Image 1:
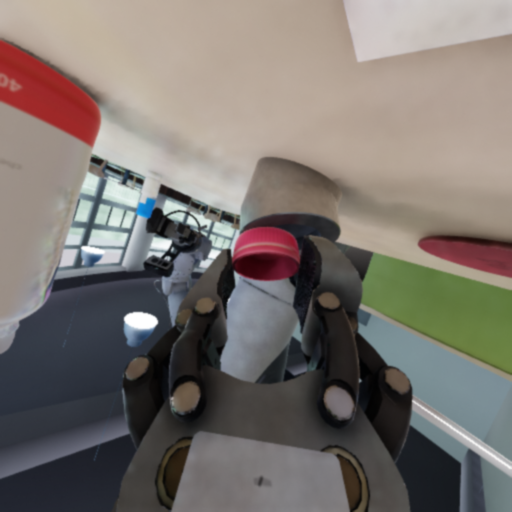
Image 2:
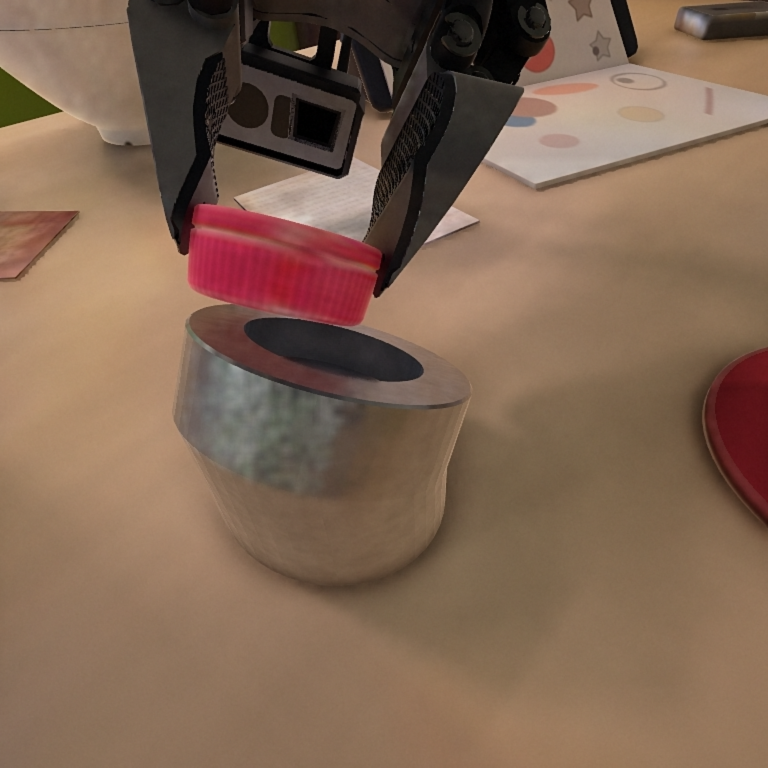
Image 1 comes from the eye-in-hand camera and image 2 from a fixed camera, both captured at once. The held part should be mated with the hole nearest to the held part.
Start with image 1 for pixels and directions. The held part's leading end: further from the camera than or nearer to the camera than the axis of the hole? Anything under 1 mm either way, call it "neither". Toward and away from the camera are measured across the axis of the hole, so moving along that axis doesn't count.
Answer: nearer

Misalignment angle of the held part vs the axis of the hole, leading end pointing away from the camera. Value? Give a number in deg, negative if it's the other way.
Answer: 8

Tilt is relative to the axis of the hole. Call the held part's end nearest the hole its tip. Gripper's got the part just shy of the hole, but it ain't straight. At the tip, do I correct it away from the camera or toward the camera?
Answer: Toward
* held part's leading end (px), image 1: (266, 243)
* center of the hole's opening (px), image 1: (288, 239)
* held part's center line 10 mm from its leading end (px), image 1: (265, 257)
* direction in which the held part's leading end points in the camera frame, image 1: [0.04, -0.88, 0.48]
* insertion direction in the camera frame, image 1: [0.02, -0.94, 0.35]
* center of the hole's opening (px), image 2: (336, 346)
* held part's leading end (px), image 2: (277, 308)
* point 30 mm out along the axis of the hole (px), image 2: (369, 214)
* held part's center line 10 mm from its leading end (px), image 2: (285, 264)
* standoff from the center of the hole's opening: 4.8 mm
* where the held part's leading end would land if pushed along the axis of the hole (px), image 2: (273, 328)
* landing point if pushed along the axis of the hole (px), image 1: (266, 237)

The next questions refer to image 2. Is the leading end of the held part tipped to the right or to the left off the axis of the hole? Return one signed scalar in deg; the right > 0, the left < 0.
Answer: 1
